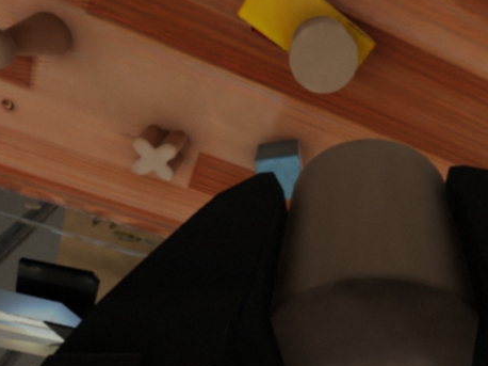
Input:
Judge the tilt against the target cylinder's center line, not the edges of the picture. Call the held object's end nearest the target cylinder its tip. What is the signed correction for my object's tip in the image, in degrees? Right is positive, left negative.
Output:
-7°

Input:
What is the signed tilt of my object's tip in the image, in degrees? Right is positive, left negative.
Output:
7°

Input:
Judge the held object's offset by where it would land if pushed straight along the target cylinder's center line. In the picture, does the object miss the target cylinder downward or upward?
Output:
It misses downward in the picture.

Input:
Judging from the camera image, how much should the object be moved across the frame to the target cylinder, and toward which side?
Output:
3.0 mm toward the left

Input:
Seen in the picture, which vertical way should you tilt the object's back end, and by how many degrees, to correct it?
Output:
Up, 8°

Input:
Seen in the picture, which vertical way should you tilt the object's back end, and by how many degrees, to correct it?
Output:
Up, 8°
